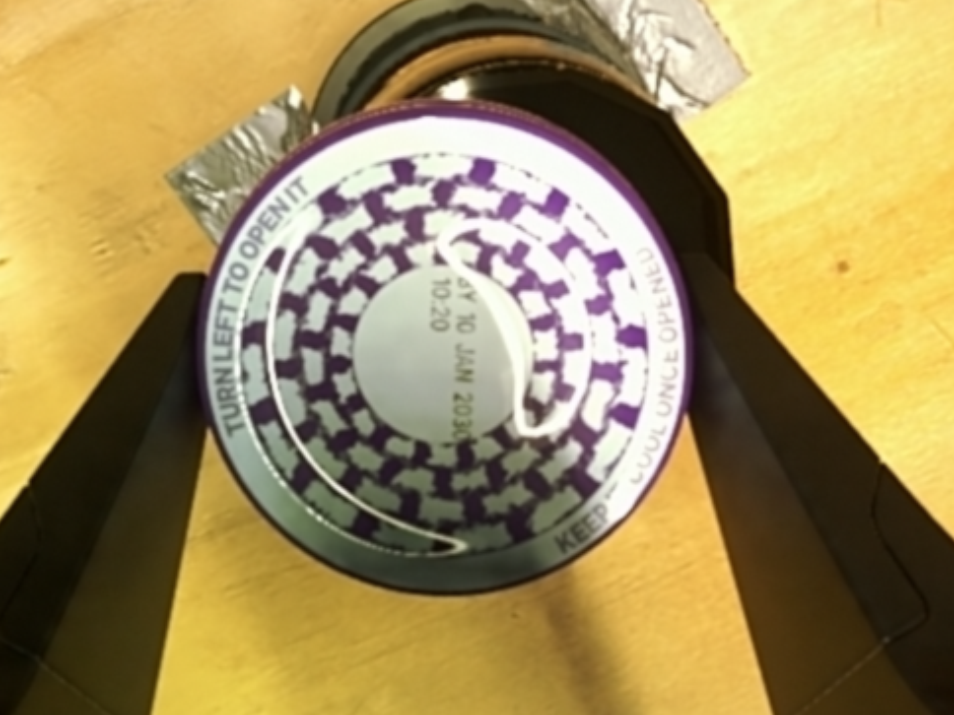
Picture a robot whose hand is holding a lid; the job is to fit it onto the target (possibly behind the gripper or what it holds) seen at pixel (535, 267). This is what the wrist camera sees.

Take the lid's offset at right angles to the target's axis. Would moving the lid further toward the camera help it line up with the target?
Yes
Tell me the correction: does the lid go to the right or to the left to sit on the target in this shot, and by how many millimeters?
To the right, 15.8 millimeters
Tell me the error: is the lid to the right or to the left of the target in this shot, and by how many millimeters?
To the left, 15.8 millimeters
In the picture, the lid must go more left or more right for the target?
More right
